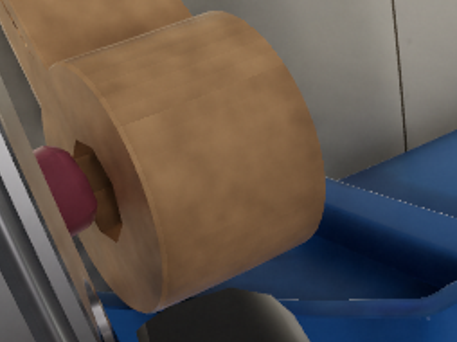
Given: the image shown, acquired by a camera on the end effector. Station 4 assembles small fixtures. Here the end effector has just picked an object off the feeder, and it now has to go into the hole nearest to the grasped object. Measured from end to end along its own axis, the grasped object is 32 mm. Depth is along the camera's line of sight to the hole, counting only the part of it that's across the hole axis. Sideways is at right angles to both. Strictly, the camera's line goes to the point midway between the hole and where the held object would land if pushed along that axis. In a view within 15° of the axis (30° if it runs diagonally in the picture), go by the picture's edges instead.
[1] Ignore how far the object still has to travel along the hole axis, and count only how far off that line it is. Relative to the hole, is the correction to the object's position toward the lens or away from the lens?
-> Away from the lens
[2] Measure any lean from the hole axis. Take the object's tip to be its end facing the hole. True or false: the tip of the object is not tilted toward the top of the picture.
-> False
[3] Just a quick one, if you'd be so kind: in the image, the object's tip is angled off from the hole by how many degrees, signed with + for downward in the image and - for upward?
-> -9°
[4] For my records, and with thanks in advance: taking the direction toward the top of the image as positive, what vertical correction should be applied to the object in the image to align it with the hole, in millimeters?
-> -2.6 mm
